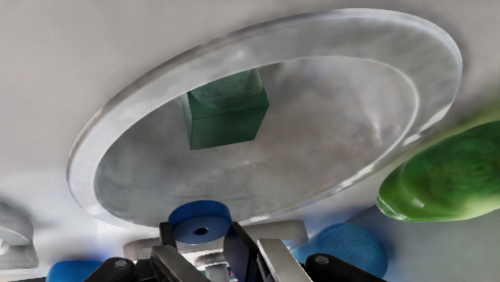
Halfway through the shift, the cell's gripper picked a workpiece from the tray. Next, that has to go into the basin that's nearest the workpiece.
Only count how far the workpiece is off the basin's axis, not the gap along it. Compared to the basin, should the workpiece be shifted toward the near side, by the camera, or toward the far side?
Toward the near side, 18 mm.
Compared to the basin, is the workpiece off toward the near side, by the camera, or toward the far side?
Toward the far side, 18 mm.
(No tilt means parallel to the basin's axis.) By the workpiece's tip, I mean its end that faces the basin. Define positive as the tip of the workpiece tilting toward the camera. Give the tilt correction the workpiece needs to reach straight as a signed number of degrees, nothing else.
12
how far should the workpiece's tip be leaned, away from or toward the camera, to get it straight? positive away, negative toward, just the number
-12°
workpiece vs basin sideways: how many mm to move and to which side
23 mm, right
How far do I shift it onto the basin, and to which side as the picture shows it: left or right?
23 mm to the right
